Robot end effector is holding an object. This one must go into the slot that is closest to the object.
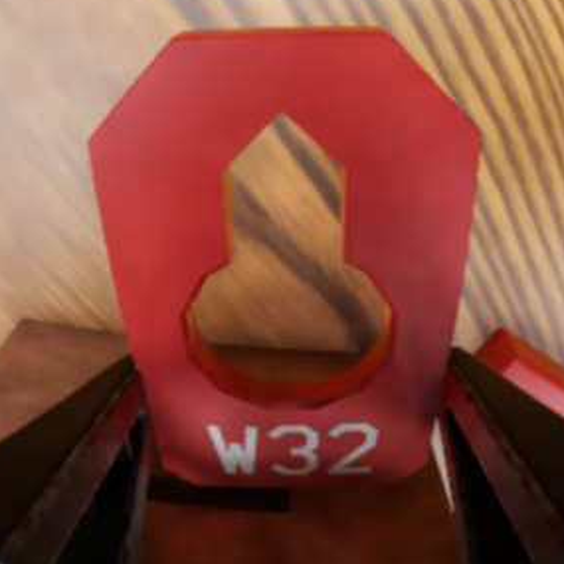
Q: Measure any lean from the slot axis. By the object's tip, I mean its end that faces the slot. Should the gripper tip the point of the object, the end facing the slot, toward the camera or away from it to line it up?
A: Toward the camera
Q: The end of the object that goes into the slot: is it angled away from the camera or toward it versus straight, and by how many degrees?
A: Away from the camera, 6°
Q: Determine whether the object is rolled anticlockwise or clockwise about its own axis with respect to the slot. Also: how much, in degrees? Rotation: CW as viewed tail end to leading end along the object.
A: 1° clockwise
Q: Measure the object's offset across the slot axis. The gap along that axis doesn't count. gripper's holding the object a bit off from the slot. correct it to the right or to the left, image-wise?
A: to the left
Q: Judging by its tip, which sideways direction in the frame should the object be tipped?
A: Left
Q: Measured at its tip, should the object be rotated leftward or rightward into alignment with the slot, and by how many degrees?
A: Leftward, 6°
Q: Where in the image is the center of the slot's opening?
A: [168, 489]
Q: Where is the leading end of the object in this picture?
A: [295, 475]
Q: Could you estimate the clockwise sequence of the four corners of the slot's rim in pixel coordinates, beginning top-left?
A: [58, 458], [291, 487], [291, 513], [48, 481]
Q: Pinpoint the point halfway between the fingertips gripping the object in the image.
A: [292, 381]
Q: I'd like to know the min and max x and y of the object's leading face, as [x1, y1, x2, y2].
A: [189, 459, 402, 485]
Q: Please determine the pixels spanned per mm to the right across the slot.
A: 4.3
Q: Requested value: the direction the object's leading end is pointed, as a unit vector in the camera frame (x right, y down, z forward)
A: [0.02, 0.93, 0.36]
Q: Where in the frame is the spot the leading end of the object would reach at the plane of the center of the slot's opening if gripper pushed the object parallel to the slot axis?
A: [292, 495]
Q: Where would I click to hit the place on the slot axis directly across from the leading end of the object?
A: [166, 469]
